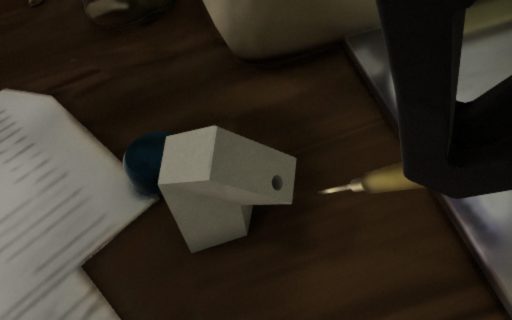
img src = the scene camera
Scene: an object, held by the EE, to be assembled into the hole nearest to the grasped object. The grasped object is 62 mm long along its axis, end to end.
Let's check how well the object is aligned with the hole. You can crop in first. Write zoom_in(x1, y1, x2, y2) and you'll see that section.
zoom_in(210, 110, 410, 310)
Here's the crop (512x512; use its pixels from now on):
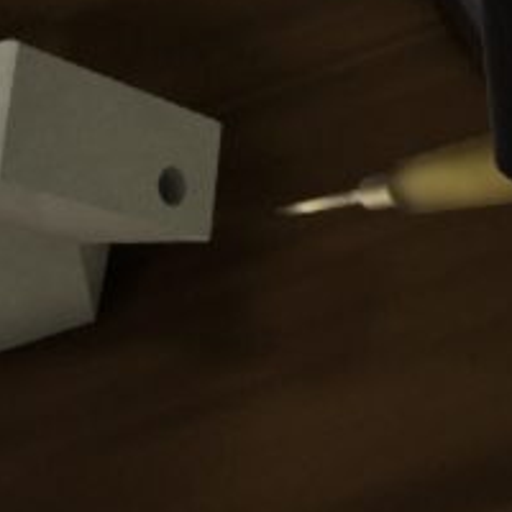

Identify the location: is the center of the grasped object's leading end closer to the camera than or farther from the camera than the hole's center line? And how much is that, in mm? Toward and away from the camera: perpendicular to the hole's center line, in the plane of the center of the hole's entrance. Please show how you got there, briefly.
Leading end at (274, 213), hole at (172, 186)
Gap along the axis ≈ 13.2 mm
Pushed straight in, it lands at (199, 216)
Its miss has a component of 25.4 px farther from the camera
Scale that way ≈ 4.77 px/mm
Offset = 25.4 / 4.77 = 5.3 mm
=> farther, 5.3 mm

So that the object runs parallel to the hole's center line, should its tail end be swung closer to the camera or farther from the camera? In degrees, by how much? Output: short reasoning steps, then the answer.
If it were straight, the object would be seen about 53° from end-on
It's seen about 44° from end-on
Its tail end leans 53 - 44 = 9° closer to the camera, so its leading end points farther from the camera
=> farther, 9 deg

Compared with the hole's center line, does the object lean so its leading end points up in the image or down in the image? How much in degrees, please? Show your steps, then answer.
Leading end at (274, 213)
30 mm back along its center line: (462, 175)
If it were straight, that would be at (489, 204)
The difference has a component of 31.0 px up in the image
At about 8.99 px/mm, that's 31.0 / 8.99 = 3.4 mm
Its tail end leans asin(3.4 / 30) = 7° that way, so its leading end points down in the image
=> down, 7 deg
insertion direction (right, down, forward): [-0.70, 0.09, 0.71]
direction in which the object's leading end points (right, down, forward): [-0.57, 0.20, 0.79]
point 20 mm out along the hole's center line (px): (290, 178)
